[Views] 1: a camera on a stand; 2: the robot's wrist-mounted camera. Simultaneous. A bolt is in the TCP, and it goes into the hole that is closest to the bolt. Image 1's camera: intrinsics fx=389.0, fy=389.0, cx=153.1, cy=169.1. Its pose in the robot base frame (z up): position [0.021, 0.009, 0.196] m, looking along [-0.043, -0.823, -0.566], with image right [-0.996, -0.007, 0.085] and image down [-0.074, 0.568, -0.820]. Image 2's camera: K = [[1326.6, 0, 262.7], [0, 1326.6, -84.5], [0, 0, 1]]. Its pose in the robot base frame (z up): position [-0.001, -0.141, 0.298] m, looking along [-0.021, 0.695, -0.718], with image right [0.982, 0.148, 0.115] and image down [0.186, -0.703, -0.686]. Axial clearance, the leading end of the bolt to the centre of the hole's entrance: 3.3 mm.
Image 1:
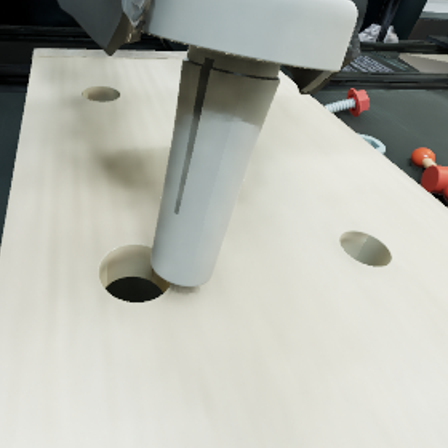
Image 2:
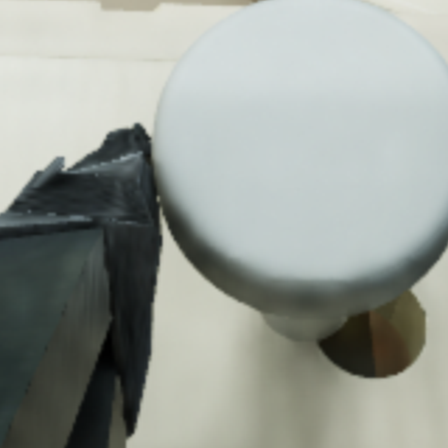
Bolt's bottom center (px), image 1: [181, 266]
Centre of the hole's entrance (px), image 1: [135, 271]
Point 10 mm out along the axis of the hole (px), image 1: [138, 238]
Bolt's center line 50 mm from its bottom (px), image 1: [242, 23]
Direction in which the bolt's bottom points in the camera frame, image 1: [-0.18, 0.91, 0.38]
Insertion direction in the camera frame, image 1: [-0.08, 0.82, 0.57]
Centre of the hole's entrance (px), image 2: [368, 321]
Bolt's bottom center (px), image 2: [304, 292]
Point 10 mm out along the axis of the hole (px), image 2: [381, 286]
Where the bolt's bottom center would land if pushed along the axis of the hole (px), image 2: [301, 303]
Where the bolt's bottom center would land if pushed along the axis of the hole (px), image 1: [179, 276]

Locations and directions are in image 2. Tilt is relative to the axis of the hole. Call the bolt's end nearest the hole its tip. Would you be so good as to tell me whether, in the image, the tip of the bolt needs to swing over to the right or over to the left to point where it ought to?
It needs to swing 3° over to the left.

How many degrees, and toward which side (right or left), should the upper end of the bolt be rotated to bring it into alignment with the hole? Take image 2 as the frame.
3° to the right

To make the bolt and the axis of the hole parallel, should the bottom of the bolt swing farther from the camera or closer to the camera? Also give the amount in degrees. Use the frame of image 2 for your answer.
Closer, 13 deg

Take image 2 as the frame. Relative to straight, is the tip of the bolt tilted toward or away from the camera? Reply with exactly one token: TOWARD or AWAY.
AWAY

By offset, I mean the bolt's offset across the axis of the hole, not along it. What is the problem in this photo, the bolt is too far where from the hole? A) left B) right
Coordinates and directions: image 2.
A

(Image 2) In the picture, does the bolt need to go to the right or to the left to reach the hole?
It needs to go to the right.
